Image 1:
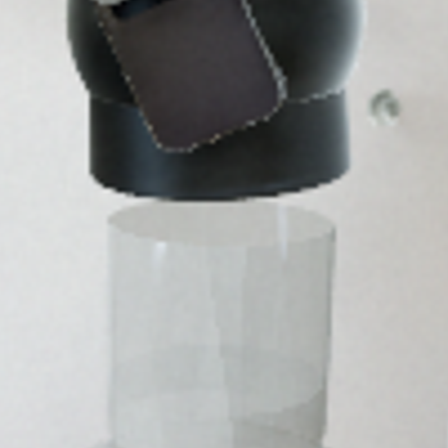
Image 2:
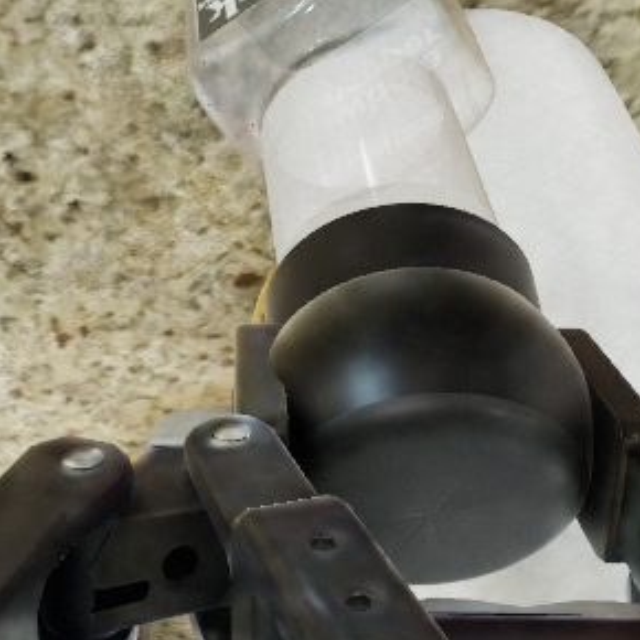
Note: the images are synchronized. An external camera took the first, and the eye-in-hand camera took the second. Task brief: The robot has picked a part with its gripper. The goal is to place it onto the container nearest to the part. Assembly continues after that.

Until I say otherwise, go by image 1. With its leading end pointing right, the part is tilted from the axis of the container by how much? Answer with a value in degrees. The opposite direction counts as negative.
3

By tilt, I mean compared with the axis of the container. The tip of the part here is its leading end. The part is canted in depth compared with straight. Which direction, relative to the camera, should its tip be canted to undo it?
Toward the camera

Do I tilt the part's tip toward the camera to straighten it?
Yes.

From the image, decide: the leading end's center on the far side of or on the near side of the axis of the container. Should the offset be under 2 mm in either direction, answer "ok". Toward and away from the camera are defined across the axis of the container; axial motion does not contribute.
ok

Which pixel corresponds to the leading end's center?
(220, 167)

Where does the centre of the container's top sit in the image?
(221, 220)

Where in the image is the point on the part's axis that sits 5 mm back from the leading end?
(219, 141)

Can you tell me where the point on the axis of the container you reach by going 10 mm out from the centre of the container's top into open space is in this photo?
(222, 166)

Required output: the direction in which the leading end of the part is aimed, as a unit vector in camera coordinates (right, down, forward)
[0.04, 0.98, 0.17]

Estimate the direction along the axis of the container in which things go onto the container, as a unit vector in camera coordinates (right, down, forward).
[-0.03, 0.99, 0.10]

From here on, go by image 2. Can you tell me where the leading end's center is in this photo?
(398, 305)

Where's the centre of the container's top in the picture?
(391, 267)

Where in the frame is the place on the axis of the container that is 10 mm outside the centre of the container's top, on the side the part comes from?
(401, 307)

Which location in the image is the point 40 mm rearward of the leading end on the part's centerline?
(427, 494)

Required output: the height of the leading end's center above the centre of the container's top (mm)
10 mm

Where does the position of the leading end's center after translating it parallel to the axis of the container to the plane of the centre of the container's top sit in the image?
(388, 266)

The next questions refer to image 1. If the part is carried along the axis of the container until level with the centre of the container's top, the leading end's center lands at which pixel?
(219, 220)

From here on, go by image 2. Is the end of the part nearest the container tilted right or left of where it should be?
right
